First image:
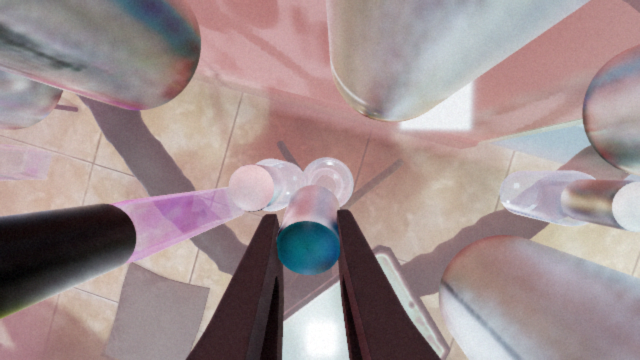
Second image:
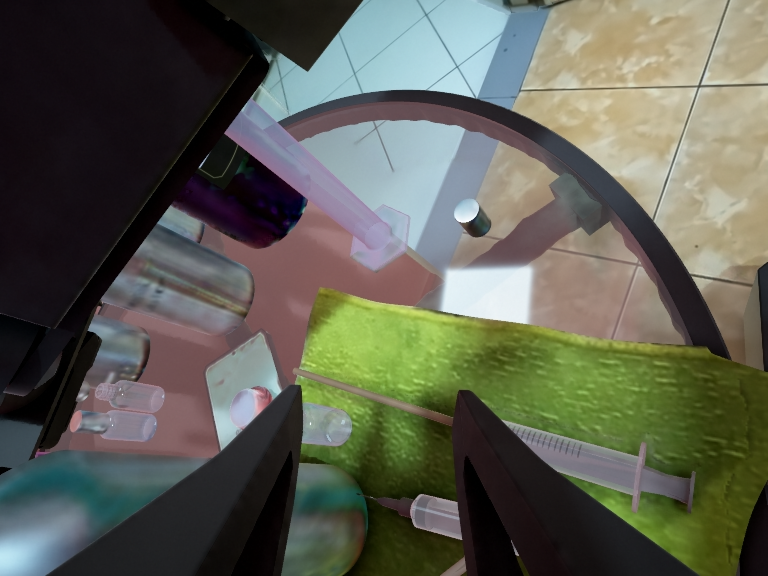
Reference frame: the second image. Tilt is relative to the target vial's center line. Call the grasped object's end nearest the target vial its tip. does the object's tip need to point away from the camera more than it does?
no
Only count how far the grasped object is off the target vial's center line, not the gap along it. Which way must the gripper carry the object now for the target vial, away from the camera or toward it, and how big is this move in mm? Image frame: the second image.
Away from the camera, 6.4 mm.
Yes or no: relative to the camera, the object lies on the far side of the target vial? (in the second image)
No
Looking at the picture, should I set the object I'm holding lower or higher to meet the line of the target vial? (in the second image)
higher
